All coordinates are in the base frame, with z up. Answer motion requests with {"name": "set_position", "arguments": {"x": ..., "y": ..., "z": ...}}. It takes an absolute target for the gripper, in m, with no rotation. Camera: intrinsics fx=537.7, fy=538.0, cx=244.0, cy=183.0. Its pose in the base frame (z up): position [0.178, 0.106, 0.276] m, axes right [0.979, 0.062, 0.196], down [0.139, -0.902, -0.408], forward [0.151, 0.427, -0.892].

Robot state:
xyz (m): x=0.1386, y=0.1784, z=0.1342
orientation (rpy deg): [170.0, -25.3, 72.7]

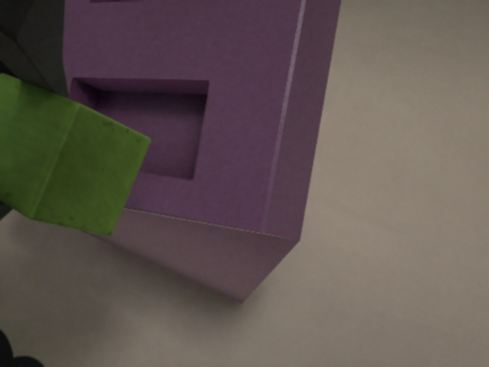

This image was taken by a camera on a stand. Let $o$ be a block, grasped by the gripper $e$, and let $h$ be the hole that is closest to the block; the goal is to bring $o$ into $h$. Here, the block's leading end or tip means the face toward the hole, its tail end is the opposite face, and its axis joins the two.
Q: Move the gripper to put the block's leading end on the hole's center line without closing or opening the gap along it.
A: {"name": "set_position", "arguments": {"x": 0.1313, "y": 0.1981, "z": 0.1347}}
